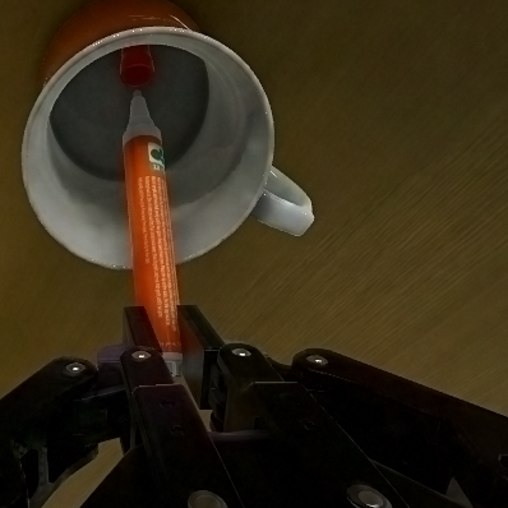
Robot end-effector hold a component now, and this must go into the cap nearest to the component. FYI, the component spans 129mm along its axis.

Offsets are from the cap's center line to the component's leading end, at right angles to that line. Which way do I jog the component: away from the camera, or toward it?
toward
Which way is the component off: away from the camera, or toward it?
away
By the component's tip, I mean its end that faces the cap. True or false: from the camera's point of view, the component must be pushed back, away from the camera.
False
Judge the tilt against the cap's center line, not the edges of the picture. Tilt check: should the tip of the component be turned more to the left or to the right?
right
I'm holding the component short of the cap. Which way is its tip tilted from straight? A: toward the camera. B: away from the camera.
B
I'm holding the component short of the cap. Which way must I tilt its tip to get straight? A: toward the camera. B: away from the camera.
A
